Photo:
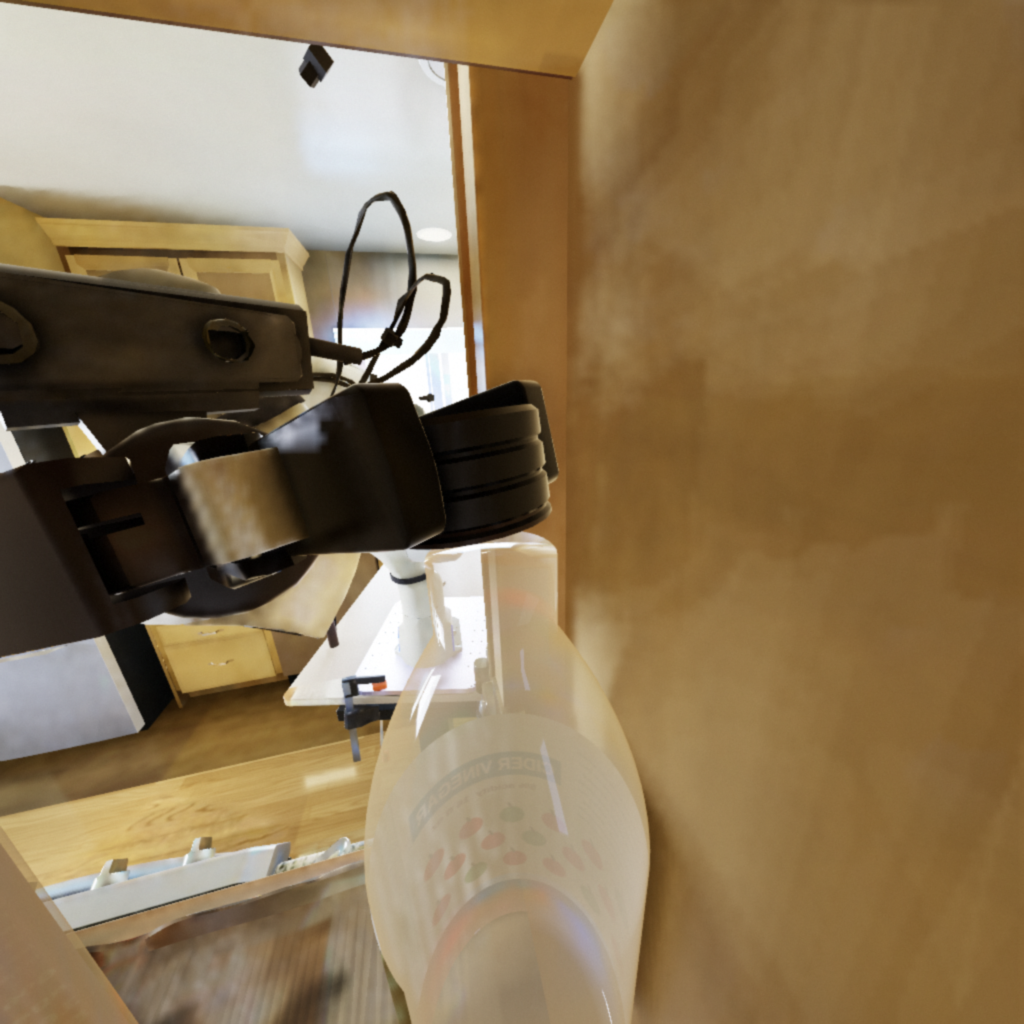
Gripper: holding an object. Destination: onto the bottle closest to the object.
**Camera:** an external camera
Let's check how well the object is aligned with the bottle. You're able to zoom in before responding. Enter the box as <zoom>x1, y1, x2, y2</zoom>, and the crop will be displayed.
<zoom>350, 360, 620, 630</zoom>
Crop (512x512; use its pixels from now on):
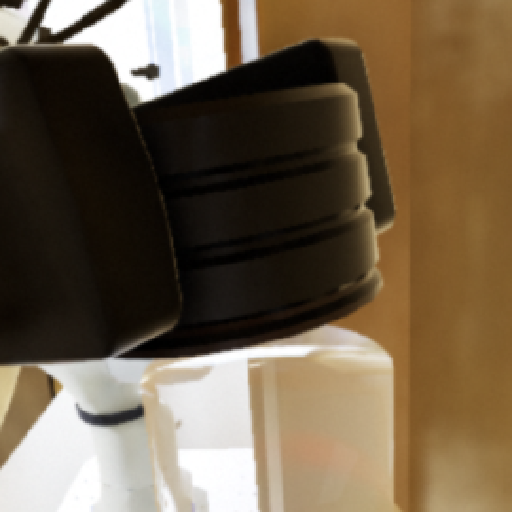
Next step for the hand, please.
Tilt the object's upper end 6 deg to the right and 5 deg toward the viewer, pivoting on its bottom. Move the object 3.2 mm to the right. Then push it straight on.
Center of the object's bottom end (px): (230, 305)
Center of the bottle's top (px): (267, 367)
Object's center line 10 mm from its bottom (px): (211, 204)
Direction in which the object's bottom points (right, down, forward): [0.15, 0.96, 0.24]
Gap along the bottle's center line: 6.7 mm
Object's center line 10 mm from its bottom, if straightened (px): (222, 204)
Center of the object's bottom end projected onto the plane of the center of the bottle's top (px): (235, 368)
